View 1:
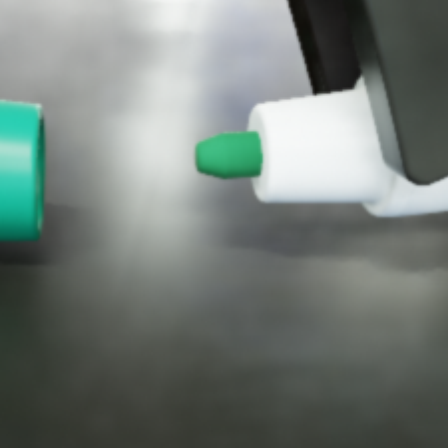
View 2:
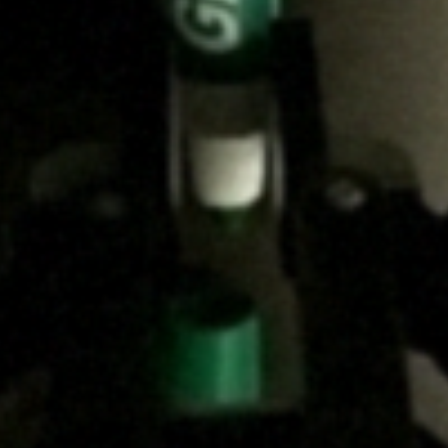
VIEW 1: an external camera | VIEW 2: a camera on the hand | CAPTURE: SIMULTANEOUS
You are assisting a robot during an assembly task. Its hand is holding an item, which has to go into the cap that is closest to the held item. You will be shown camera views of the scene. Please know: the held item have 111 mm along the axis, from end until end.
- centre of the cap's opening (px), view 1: (40, 172)
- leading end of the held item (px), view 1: (195, 157)
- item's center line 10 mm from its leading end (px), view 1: (282, 151)
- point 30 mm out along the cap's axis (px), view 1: (294, 178)
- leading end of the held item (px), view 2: (229, 228)
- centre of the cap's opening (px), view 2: (210, 308)
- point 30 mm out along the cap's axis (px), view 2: (207, 153)
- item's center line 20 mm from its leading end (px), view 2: (225, 122)
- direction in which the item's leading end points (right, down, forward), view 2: [-0.02, 0.88, 0.47]
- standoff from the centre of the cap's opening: 17.4 mm
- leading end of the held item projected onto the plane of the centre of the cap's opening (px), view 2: (230, 316)
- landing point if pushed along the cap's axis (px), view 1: (38, 153)
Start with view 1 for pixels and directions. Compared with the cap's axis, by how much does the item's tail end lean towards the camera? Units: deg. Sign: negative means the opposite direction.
0
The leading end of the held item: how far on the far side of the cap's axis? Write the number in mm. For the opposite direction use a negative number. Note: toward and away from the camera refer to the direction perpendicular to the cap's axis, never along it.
-4.1
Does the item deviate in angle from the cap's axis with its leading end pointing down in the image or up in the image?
down
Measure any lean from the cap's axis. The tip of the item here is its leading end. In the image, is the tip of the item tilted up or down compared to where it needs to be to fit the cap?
down
